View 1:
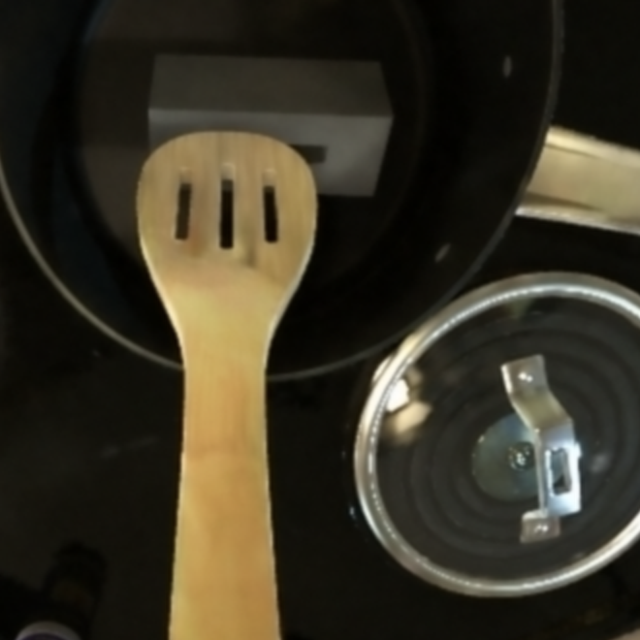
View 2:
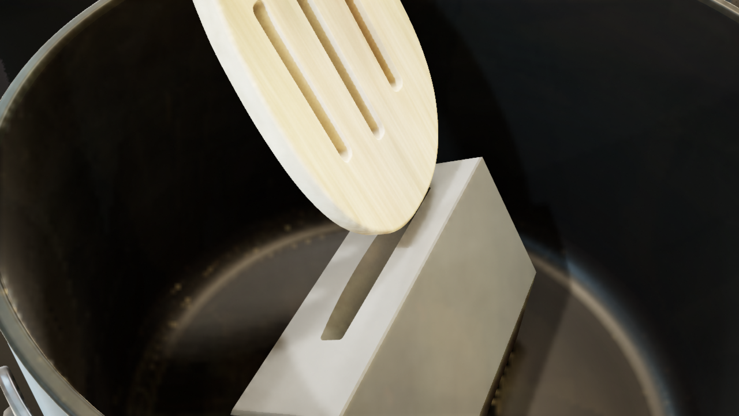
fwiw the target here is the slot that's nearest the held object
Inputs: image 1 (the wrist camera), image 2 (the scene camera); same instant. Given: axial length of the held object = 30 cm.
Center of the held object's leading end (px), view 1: (228, 137)
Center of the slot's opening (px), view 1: (253, 154)
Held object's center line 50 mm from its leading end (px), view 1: (227, 219)
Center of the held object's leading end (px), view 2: (412, 206)
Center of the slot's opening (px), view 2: (376, 257)
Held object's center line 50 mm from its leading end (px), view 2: (316, 26)
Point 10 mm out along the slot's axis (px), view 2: (357, 226)
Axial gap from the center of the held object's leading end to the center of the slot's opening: 7 mm
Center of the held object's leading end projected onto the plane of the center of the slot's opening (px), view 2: (423, 227)
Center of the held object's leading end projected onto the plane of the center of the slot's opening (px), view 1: (228, 128)

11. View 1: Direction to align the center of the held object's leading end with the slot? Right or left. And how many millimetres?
Right, 9 mm

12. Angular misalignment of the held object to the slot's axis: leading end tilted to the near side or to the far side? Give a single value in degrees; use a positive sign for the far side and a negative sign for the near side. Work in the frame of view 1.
0

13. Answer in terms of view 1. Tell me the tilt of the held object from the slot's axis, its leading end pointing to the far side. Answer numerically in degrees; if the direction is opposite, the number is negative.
0

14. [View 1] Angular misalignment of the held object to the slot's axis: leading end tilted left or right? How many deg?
0 deg

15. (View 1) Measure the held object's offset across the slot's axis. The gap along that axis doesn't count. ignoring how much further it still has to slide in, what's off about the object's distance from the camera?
it's too close

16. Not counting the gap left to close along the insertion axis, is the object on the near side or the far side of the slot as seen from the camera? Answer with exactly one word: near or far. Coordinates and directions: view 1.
near
